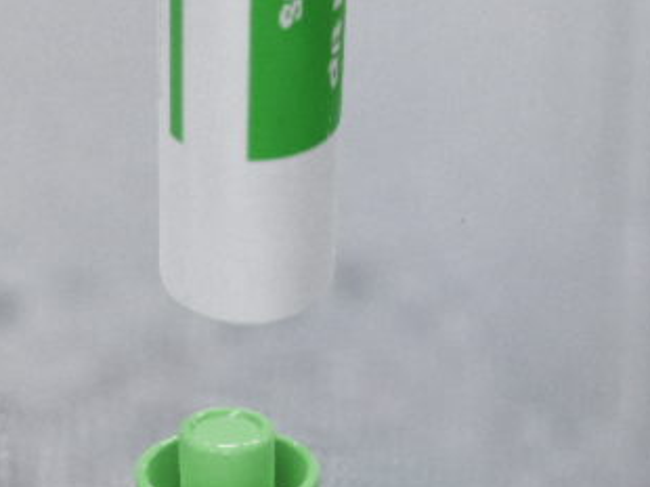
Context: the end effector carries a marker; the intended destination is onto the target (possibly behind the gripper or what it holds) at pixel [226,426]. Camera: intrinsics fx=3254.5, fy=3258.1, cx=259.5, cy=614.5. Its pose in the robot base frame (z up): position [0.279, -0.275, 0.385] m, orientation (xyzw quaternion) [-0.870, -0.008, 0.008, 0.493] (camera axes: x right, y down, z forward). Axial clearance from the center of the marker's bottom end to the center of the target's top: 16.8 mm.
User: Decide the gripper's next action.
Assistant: Tilt the marker's top 10.9° away from the viewer, pivoting on its leading end. Move the marker 2 mm to the left. Then push it straight on.
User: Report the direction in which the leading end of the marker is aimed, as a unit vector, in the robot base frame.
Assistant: [-0.03, 0.19, -0.98]
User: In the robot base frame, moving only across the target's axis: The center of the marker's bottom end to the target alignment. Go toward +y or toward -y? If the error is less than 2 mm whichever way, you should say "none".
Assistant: none
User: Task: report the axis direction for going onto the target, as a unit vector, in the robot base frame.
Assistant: [0.00, 0.00, -1.00]
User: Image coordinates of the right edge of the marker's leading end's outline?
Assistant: (333, 277)
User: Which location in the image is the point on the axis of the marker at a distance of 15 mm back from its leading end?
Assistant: (249, 146)
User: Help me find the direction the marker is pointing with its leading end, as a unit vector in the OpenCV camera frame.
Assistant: [-0.02, 0.75, 0.67]
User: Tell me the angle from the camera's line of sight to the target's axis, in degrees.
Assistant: 62.4
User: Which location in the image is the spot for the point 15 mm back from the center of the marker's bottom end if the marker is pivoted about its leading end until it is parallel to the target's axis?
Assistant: (245, 131)
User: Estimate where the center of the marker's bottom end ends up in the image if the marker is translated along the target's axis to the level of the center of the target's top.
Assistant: (247, 430)
